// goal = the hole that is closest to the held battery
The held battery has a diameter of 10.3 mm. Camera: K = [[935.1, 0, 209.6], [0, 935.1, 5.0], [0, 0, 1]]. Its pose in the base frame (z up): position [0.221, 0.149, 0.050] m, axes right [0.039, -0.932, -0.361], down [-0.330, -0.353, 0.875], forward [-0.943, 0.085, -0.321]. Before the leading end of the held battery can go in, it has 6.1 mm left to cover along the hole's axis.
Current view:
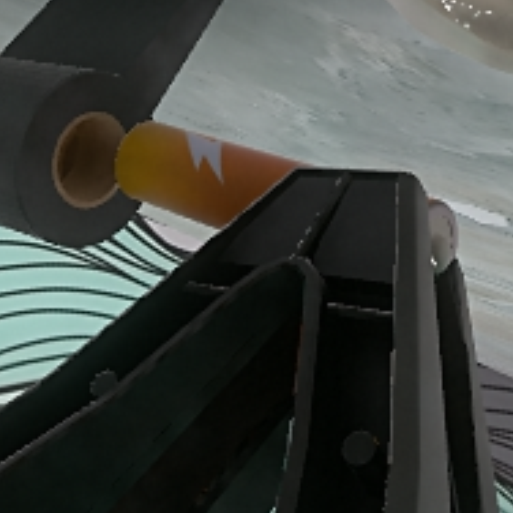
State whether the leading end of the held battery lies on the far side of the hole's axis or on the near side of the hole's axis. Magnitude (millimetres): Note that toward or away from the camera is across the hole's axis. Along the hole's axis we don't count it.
far side, 3.0 mm
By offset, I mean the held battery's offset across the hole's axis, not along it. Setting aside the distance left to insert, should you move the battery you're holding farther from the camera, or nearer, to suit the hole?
Nearer
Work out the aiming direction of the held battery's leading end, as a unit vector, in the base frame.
[-0.64, 0.76, -0.05]
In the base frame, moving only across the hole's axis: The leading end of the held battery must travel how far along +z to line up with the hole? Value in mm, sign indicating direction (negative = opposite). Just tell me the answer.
2.2
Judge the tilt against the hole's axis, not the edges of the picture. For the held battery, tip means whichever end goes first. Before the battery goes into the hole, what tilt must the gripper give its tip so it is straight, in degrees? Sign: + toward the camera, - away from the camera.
-2°
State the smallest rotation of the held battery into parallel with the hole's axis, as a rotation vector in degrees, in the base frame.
[2, 2, 2]
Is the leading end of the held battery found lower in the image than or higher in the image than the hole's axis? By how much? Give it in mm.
higher, 1.6 mm
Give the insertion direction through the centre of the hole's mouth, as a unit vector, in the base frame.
[-0.68, 0.74, 0.00]
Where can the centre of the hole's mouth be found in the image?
(92, 159)
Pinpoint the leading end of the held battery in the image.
(141, 158)
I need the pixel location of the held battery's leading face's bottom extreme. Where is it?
(130, 197)
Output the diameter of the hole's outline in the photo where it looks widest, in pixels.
86 px
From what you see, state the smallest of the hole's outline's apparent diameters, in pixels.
65 px
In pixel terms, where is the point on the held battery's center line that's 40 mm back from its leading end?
(405, 243)
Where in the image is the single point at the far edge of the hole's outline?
(123, 166)
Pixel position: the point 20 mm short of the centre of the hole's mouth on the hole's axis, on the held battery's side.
(198, 185)
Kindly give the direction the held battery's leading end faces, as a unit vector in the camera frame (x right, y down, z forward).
[-0.72, -0.10, 0.69]
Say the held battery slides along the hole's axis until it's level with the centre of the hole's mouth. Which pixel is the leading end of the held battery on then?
(111, 151)
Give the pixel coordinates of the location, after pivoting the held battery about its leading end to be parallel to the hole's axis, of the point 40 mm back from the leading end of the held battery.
(404, 219)
